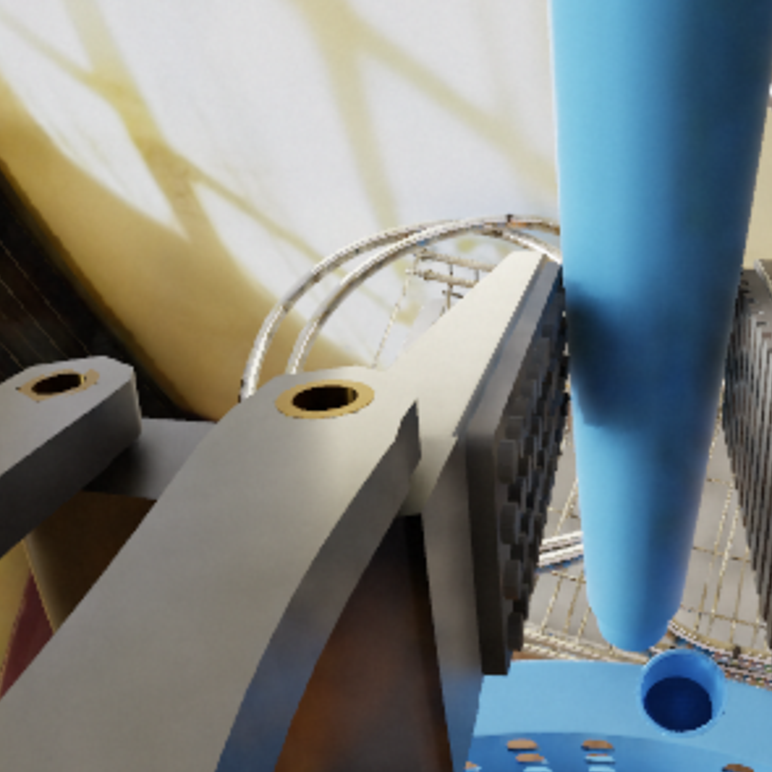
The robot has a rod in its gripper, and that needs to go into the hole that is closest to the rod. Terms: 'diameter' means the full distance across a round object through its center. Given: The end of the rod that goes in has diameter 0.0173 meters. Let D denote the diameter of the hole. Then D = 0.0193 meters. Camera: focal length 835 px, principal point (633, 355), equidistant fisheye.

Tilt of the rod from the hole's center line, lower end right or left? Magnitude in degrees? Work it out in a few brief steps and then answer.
Lower end at (633, 618)
50 mm back along its center line: (638, 525)
If it were straight, that would be at (632, 546)
The difference has a component of 6.1 px right
At about 5.39 px/mm, that's 6.1 / 5.39 = 1.1 mm
Its back end leans asin(1.1 / 50) = 1° that way, so its lower end points left
Answer: Left, 1°

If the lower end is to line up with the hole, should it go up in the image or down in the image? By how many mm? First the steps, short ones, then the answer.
Lower end at (633, 618), hole at (682, 693)
Gap along the axis ≈ 7.3 mm
Pushed straight in, it lands at (633, 626)
Its miss has a component of 66.8 px up in the image
Scale that way ≈ 3.92 px/mm
Offset = 66.8 / 3.92 = 17.0 mm
Answer: Down, 17.0 mm

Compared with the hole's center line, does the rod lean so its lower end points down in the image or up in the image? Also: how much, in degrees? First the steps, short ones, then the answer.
Lower end at (633, 618)
50 mm back along its center line: (638, 525)
If it were straight, that would be at (632, 546)
The difference has a component of 21.8 px up in the image
At about 4.99 px/mm, that's 21.8 / 4.99 = 4.4 mm
Its back end leans asin(4.4 / 50) = 5° that way, so its lower end points down in the image
Answer: Down, 5°
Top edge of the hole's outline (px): (681, 654)
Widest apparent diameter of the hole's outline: 81 px
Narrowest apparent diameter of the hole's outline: 77 px
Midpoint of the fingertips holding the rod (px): (648, 349)
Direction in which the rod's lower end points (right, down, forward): [-0.02, 0.62, 0.78]
